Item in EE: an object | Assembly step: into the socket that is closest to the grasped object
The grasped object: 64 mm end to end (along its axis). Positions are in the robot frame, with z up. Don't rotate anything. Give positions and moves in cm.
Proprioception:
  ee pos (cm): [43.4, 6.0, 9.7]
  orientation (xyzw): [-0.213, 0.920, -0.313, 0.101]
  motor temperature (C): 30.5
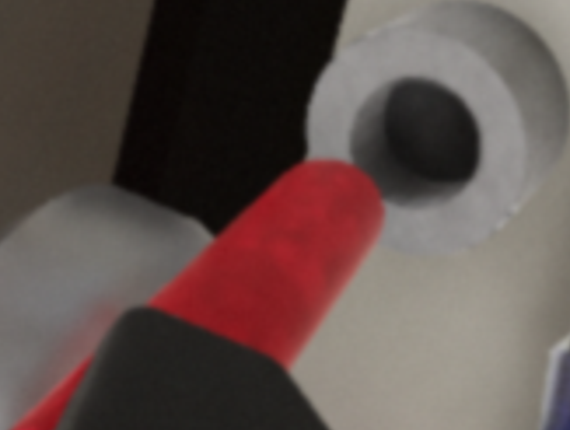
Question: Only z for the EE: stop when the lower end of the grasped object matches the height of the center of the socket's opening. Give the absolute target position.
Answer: [43.4, 6.0, 6.5]
